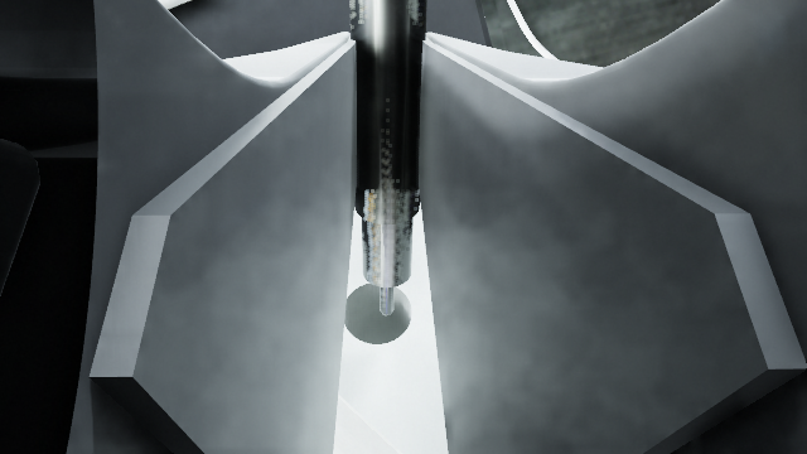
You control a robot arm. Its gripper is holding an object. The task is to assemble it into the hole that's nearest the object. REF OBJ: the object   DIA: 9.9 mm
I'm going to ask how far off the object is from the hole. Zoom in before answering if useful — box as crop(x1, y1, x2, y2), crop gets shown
crop(210, 90, 540, 420)
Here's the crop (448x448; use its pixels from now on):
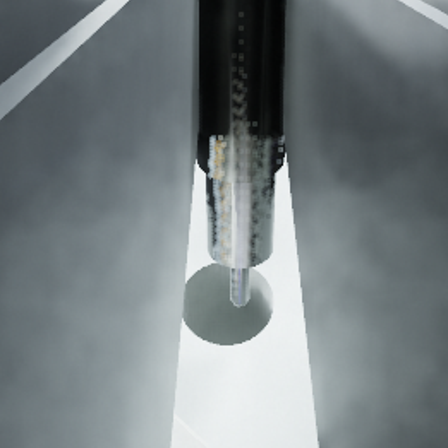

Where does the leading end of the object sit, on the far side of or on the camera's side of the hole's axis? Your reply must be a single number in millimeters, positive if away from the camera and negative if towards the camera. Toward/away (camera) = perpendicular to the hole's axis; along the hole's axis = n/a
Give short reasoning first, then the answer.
Leading end at (239, 303), hole at (226, 302)
Gap along the axis ≈ 5.9 mm
Pushed straight in, it lands at (240, 324)
Its miss has a component of 22.8 px towards the camera
Scale that way ≈ 6.87 px/mm
Offset = 22.8 / 6.87 = 3.3 mm
Final answer: -3.3

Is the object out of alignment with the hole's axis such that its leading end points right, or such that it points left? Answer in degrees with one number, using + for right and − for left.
-1

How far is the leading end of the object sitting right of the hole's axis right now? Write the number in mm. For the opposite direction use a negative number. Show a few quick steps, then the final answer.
Leading end at (239, 303), hole at (226, 302)
Gap along the axis ≈ 5.9 mm
Pushed straight in, it lands at (240, 324)
Its miss has a component of 12.7 px right
Scale that way ≈ 7.66 px/mm
Offset = 12.7 / 7.66 = 1.7 mm
Final answer: 1.7

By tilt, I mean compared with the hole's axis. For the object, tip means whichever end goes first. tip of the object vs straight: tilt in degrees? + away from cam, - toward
-20°

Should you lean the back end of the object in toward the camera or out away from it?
toward
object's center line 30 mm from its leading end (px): (241, 96)
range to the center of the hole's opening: 12.8 cm
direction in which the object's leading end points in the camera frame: [-0.02, 0.81, 0.59]
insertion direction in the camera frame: [-0.02, 0.56, 0.83]
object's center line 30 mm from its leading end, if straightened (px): (238, 164)
